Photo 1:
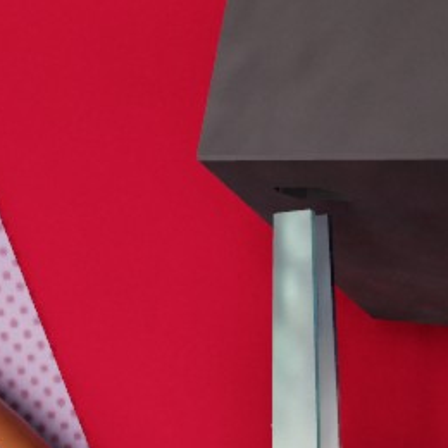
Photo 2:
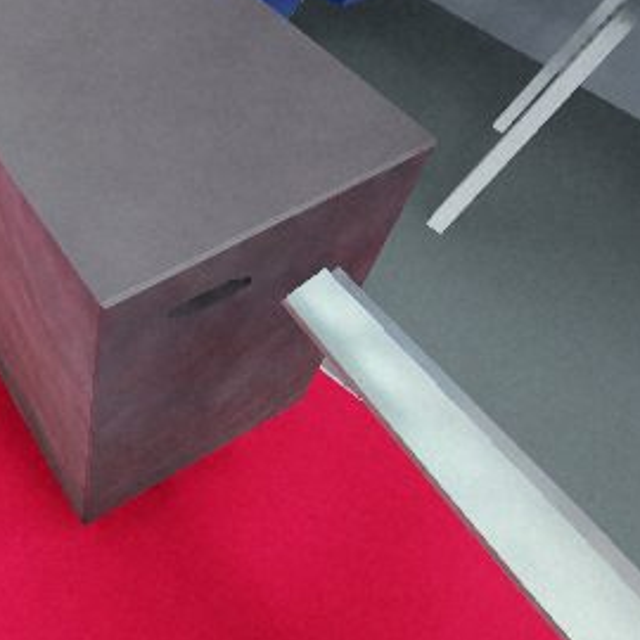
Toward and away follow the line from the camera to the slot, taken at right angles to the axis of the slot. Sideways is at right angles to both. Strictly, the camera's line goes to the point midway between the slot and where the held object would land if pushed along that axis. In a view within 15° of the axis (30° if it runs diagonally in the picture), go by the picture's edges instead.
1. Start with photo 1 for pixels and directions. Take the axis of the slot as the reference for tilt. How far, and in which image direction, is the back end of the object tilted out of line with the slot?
14° to the right

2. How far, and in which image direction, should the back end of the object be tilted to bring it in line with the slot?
14° to the left

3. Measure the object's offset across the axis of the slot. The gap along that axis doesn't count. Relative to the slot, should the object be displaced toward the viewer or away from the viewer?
Away from the viewer

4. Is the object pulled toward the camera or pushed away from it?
pulled

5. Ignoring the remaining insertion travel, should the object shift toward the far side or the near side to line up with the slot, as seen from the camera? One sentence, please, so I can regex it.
It should shift toward the far side.

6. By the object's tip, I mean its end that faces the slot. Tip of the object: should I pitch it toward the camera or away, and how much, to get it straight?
Away, 7°
